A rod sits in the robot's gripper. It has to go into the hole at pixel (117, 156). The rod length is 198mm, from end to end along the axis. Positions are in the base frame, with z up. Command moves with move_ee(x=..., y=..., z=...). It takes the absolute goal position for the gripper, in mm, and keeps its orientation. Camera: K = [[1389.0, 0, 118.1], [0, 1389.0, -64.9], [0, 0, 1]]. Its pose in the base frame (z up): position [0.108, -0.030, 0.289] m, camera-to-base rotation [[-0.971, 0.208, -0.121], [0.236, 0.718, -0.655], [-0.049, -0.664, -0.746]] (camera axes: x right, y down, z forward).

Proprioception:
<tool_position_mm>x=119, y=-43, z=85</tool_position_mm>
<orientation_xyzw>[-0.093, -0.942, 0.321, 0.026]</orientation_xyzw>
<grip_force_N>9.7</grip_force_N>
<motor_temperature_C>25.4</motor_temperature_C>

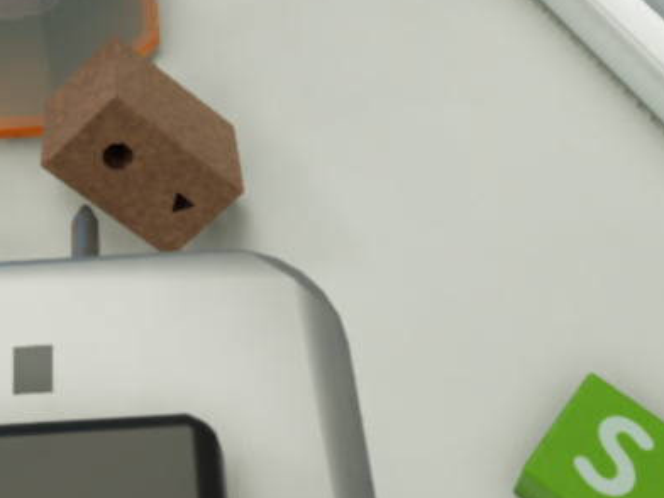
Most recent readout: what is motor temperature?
25.4 C
